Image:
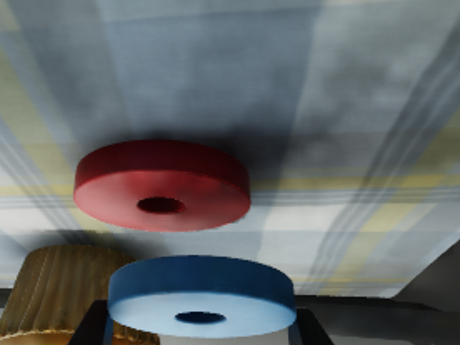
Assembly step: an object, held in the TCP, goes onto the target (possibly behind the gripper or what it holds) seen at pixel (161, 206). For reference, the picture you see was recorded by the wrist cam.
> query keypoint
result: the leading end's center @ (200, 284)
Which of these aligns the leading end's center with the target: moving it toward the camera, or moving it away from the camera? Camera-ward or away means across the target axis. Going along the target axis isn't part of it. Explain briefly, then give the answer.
Leading end at (200, 284), target at (161, 206)
Gap along the axis ≈ 16.7 mm
Pushed straight on, it lands at (199, 217)
Its miss has a component of 10.0 px away from the camera
Scale that way ≈ 1.3 px/mm
Offset = 10.0 / 1.3 = 7.7 mm
Answer: Toward
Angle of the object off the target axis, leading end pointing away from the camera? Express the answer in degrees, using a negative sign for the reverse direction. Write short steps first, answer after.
If it were straight, the object would be seen about 78° from end-on
It's seen about 74° from end-on
Its rear end leans 78 - 74 = 4° toward the camera, so its leading end points away from the camera
Answer: 4
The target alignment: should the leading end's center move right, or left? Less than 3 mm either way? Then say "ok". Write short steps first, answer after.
Leading end at (200, 284), target at (161, 206)
Gap along the axis ≈ 16.7 mm
Pushed straight on, it lands at (199, 217)
Its miss has a component of 38.8 px right
Scale that way ≈ 3.95 px/mm
Offset = 38.8 / 3.95 = 9.8 mm
Answer: Left
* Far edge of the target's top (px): (163, 232)
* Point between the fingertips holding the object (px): (206, 309)
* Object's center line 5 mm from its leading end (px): (200, 305)
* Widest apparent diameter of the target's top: 180 px
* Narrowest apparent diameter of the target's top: 61 px
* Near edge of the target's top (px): (158, 171)
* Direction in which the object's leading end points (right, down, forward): [0.05, -0.82, 0.57]
